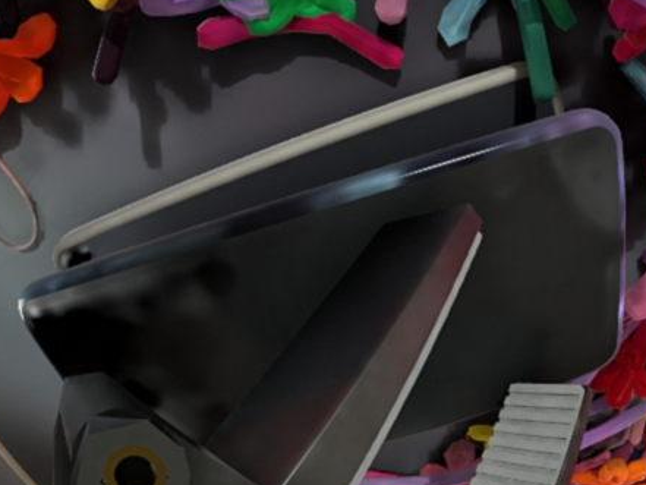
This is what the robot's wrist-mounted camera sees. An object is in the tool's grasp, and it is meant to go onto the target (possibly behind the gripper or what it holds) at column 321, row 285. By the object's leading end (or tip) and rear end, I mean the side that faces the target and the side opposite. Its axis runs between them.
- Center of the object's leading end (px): [326, 336]
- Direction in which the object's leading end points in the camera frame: [-0.07, -0.36, 0.93]
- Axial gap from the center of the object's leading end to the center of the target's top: 16 mm
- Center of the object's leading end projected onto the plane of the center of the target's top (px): [325, 302]

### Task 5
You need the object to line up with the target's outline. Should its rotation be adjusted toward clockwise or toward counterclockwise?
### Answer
It should be adjusted toward counterclockwise.

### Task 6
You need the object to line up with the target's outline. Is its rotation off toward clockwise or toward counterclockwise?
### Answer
It's off toward clockwise.

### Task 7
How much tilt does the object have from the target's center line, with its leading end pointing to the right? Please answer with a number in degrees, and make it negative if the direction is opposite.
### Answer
0

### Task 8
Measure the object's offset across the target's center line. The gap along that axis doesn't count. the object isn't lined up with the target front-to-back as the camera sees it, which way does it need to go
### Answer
forward, toward the camera
